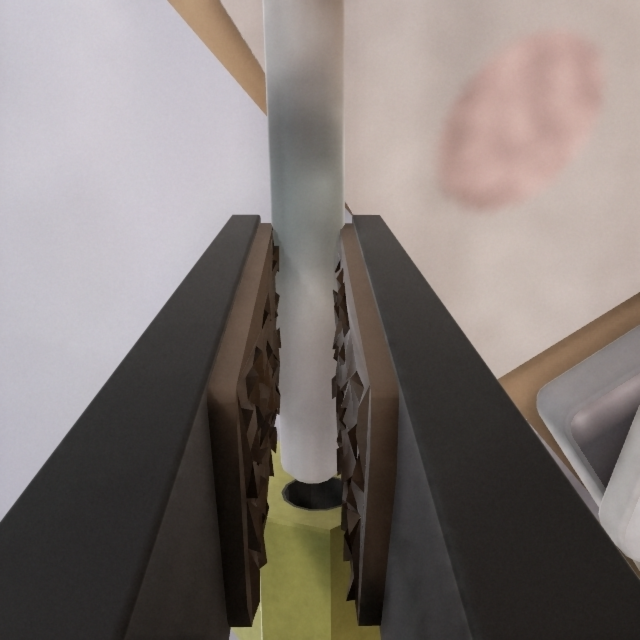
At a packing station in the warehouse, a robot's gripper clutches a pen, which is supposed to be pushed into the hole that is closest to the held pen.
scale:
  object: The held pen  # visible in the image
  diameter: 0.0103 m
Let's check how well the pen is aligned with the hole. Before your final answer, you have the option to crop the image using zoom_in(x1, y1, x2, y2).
zoom_in(120, 310, 430, 620)
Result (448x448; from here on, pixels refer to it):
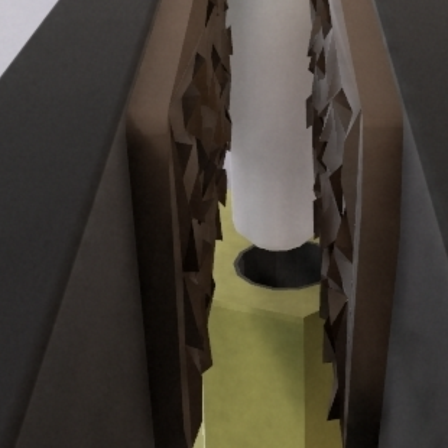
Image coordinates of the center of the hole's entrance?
[286, 262]
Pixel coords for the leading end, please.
[279, 234]
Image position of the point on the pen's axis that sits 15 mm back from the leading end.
[276, 111]
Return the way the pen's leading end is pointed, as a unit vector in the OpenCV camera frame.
[0.01, 0.96, 0.29]
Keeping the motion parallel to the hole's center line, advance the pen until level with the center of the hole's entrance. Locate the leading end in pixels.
[279, 263]
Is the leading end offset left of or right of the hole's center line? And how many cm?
0.08 cm left
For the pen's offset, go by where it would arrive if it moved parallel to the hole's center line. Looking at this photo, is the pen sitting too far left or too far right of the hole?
It's sitting too far left.
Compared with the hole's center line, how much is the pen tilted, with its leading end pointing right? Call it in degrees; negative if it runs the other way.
0
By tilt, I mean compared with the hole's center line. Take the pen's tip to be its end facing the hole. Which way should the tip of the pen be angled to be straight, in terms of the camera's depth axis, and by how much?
Toward the camera, 7°
